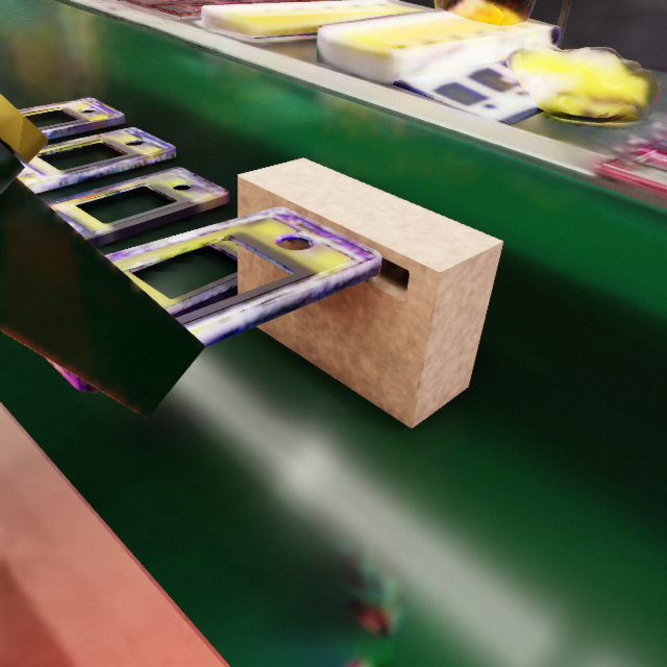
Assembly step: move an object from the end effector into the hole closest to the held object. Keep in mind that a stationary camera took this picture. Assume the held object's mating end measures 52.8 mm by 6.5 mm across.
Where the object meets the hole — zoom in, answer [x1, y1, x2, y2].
[120, 70, 520, 470]
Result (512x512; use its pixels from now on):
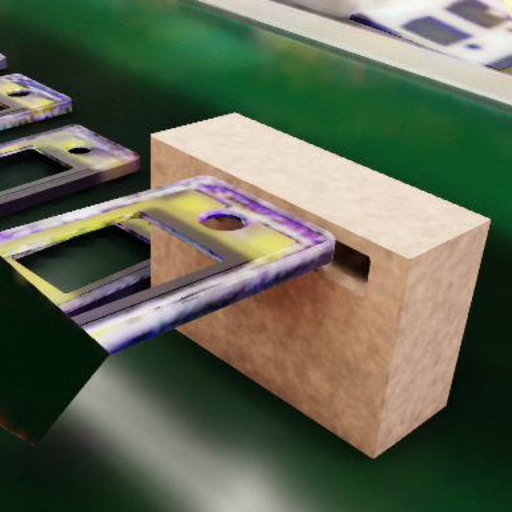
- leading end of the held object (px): x=270, y=213
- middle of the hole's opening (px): x=285, y=236
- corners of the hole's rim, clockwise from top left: x=215, y=180, x=371, y=257, x=364, y=297, x=213, y=217
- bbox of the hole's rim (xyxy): [213, 180, 371, 297]
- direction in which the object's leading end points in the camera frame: [0.72, -0.33, 0.61]
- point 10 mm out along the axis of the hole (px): x=260, y=246
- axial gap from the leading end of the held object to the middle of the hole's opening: 1.6 mm
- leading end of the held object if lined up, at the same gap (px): x=281, y=237
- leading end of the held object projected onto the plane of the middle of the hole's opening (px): x=274, y=212

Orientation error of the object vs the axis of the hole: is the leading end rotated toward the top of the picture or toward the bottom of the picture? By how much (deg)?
down, 1.3°

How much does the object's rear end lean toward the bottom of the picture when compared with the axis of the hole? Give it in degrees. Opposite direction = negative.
-1.3

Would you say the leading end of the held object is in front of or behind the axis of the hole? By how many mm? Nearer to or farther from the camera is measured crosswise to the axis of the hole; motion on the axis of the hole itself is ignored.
behind, 0.8 mm

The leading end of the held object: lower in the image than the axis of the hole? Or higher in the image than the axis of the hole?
higher
